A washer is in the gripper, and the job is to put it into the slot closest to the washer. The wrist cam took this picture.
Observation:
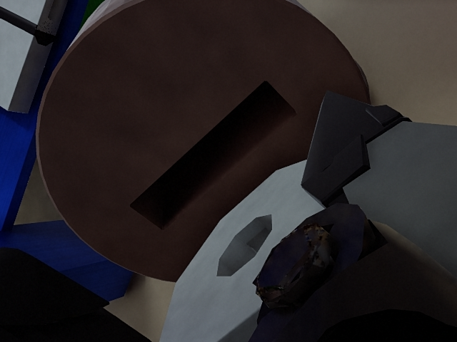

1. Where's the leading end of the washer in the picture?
(262, 209)

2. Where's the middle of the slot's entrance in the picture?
(210, 161)

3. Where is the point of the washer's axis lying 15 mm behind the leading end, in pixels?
(262, 246)

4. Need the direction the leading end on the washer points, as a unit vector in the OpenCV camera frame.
[0.07, -0.38, 0.92]

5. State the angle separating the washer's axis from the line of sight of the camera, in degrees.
27

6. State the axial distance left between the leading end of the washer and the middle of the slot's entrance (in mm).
9.1

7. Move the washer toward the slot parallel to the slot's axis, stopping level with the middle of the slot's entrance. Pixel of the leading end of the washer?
(256, 186)

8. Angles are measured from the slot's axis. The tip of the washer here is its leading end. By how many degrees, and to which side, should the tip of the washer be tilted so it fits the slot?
8° to the left

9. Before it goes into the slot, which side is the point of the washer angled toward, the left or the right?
It's angled toward the right.

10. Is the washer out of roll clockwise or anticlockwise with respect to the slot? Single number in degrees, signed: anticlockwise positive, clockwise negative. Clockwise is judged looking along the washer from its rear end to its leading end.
2

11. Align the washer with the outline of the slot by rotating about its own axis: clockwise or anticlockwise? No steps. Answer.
clockwise

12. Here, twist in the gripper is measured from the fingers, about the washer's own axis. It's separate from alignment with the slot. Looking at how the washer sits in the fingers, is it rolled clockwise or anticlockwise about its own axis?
clockwise

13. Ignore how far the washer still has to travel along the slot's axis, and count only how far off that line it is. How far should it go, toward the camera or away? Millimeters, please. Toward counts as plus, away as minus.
+8.9 mm

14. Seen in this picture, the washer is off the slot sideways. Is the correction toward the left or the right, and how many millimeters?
Toward the left, 8.8 mm

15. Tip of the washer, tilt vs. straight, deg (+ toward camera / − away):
-10°

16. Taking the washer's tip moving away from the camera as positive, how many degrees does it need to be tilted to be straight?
-10°
